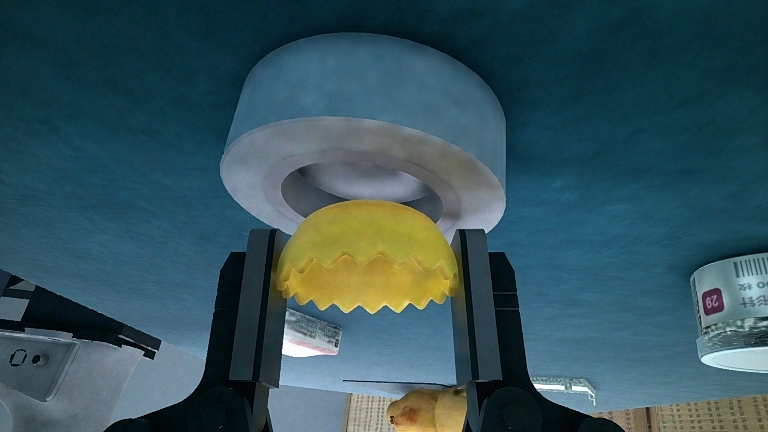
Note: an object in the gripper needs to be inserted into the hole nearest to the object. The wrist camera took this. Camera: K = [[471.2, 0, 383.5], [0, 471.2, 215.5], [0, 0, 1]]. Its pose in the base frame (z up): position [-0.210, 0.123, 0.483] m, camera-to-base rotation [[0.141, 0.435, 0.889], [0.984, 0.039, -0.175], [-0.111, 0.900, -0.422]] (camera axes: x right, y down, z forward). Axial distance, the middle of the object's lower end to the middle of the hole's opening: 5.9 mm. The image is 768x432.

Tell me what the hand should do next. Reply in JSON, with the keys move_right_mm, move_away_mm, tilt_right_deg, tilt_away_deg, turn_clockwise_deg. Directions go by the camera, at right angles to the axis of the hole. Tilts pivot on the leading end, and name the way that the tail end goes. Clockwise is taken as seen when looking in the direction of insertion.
{"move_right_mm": -2.5, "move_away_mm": 2.8, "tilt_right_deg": -7, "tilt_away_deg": 0, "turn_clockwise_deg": 0}
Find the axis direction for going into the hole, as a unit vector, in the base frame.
[0.00, 0.00, -1.00]
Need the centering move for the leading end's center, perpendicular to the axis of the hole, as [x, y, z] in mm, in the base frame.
[2.1, -3.1, 0.0]
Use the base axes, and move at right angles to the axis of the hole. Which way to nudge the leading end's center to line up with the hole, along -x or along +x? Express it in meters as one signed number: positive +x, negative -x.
0.0021
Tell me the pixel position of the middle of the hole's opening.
(362, 204)
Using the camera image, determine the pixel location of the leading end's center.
(368, 220)
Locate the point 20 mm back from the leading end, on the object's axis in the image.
(368, 290)
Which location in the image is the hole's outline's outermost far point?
(358, 235)
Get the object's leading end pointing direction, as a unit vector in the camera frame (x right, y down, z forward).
[0.00, -0.91, 0.42]
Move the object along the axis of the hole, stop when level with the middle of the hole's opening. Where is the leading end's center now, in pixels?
(371, 201)
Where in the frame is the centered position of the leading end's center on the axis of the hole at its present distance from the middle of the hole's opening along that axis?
(359, 223)
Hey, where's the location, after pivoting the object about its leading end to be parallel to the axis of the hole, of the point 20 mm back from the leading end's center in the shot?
(359, 290)
